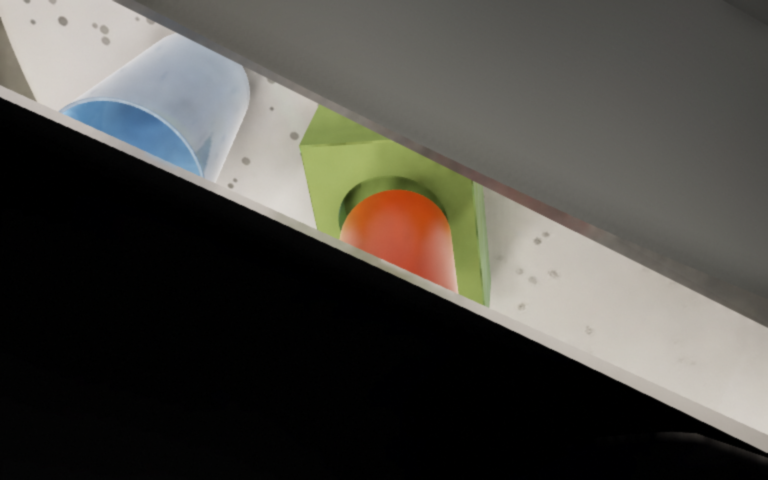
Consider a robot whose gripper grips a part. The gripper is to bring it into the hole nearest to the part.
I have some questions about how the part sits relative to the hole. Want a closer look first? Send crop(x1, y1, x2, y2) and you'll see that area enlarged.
crop(330, 90, 530, 290)
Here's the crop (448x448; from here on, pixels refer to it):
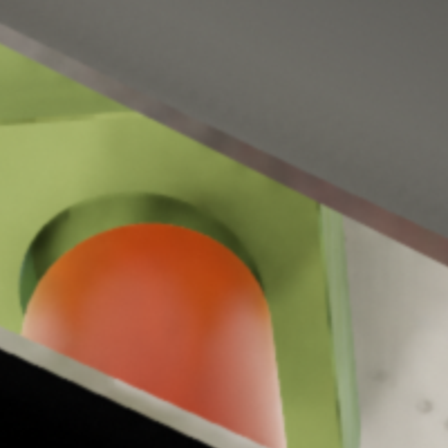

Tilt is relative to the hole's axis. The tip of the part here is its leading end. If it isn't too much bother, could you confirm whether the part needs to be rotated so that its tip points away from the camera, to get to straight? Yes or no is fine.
No

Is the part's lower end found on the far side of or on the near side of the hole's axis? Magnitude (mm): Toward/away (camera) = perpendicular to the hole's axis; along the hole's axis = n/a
Near side, 3.0 mm

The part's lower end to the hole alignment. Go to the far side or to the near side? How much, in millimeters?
Far side, 3.0 mm

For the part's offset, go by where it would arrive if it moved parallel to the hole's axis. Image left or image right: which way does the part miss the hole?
Image right

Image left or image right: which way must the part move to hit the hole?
Image left

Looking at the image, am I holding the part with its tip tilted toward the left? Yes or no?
Yes

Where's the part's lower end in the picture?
(146, 335)

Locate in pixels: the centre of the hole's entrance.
(140, 299)

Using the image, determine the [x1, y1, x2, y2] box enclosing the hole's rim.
[19, 192, 264, 398]
